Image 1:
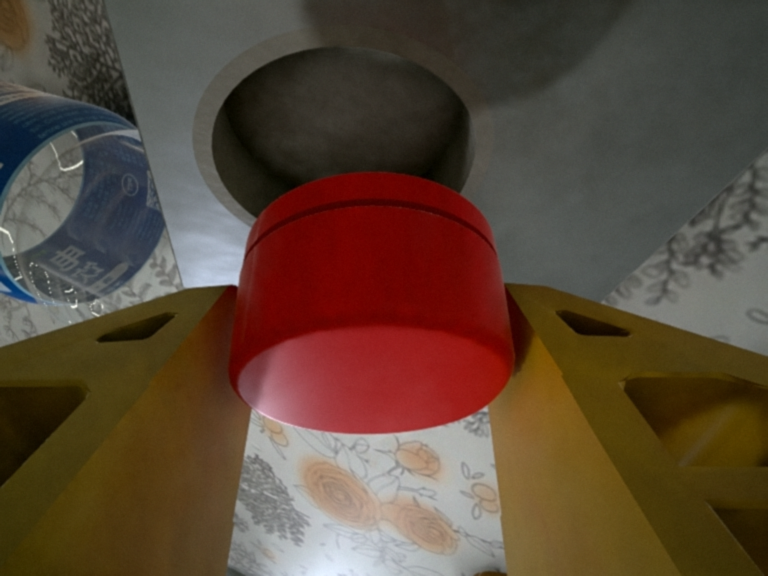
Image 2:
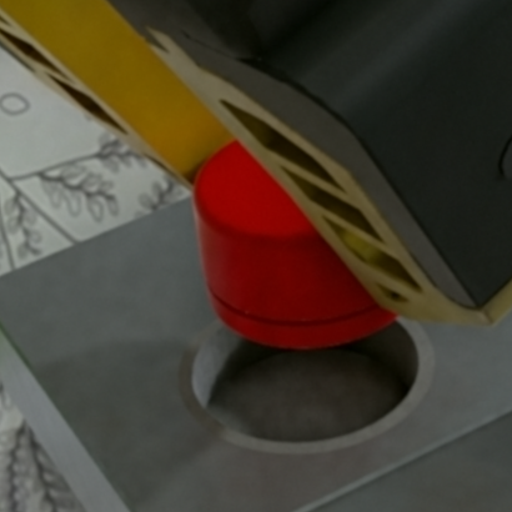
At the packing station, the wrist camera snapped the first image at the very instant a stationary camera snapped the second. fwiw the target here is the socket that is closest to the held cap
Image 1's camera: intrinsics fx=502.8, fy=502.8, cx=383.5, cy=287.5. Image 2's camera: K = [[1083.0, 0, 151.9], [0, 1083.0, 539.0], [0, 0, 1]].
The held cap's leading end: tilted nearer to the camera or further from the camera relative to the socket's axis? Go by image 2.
further
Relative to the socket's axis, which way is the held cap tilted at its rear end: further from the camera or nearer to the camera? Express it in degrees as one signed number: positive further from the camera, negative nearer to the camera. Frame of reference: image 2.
-2
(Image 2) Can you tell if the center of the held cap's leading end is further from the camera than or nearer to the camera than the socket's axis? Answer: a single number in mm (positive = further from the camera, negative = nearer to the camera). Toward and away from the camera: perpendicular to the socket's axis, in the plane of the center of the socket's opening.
+5.4
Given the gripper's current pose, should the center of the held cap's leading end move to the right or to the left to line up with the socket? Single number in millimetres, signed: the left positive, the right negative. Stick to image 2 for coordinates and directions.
+2.3
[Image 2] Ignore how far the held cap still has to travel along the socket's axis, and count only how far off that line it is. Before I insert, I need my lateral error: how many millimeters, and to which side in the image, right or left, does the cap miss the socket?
2.3 mm, right
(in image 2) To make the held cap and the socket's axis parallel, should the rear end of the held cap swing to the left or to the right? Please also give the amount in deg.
1° right
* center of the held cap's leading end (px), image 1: x=371, y=262
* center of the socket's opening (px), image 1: x=347, y=167
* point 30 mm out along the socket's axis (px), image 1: x=347, y=402
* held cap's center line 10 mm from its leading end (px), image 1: x=373, y=334
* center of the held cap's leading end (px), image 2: x=314, y=278
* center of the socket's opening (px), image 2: x=303, y=364
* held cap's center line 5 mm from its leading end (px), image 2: x=312, y=247
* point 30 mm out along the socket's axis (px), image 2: x=290, y=174
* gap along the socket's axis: 10.7 mm
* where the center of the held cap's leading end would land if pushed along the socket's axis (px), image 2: x=318, y=339
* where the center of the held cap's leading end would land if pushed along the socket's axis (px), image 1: x=369, y=196
